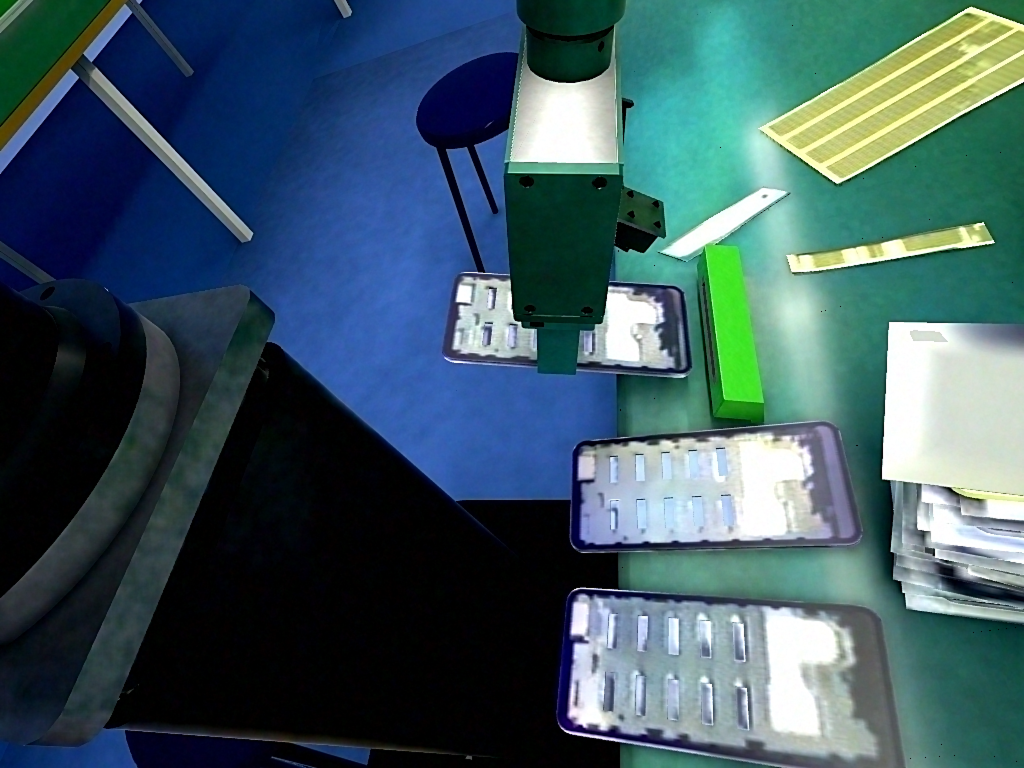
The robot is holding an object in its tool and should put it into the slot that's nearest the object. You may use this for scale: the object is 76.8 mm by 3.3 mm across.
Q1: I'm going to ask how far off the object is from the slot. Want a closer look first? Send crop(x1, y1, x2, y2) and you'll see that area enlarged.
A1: crop(400, 210, 840, 650)
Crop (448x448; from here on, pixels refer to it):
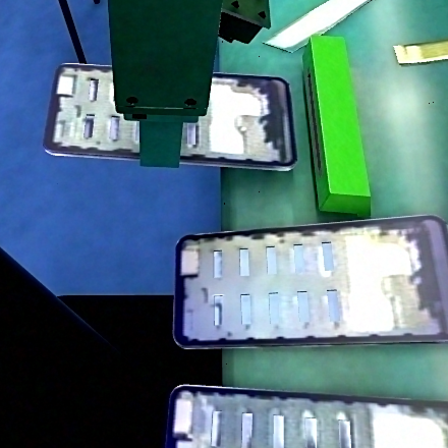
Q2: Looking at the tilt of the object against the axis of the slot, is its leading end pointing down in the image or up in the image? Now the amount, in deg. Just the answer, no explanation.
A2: 0.4° up
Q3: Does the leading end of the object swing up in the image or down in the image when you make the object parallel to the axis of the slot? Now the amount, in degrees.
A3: 0.4° down
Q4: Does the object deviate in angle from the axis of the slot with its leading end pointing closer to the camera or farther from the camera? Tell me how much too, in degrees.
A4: 0.2° farther
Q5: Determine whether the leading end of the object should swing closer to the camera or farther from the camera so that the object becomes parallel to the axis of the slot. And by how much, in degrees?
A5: 0.2° closer
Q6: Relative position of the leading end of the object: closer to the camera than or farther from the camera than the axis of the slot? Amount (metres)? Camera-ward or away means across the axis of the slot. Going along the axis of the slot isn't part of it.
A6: Hard to tell from this view: probably between 0.005 m closer and 0.005 m farther. I'd look again from closer, or from another side.
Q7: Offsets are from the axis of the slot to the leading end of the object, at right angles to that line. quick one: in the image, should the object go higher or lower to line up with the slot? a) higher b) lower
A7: a
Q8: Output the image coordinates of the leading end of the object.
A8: [293, 122]
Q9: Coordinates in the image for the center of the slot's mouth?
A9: [314, 119]
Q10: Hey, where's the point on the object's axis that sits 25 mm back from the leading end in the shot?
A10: [256, 119]
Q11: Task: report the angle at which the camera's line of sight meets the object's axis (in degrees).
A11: 75.6
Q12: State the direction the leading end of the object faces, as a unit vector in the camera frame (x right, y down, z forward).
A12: [1.00, 0.07, -0.03]
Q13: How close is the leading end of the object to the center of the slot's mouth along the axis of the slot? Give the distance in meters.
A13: 0.013 m
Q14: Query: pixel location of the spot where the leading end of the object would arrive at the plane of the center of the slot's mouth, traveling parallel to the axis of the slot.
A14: [313, 123]
